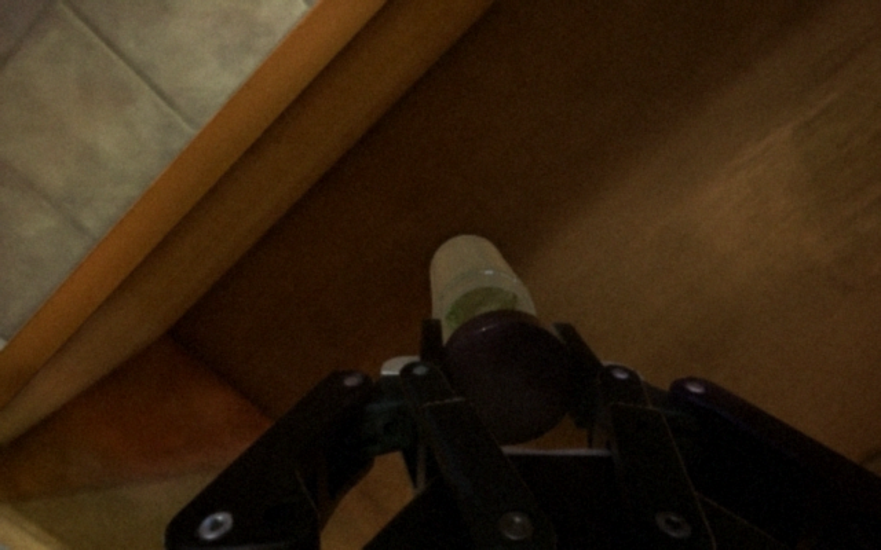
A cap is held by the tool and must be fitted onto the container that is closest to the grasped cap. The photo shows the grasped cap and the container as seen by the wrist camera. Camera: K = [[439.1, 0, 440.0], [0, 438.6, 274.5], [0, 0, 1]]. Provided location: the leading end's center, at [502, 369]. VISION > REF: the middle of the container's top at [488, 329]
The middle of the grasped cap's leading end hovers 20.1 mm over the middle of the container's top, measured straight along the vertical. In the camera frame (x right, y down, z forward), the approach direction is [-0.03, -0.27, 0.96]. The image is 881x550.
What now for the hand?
Move the cap 6.9 mm to the near side. Then guide it straight on.
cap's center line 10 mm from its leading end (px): [507, 384]
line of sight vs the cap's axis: 28.9°
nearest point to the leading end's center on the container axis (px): [495, 352]
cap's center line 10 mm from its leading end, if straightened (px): [507, 384]
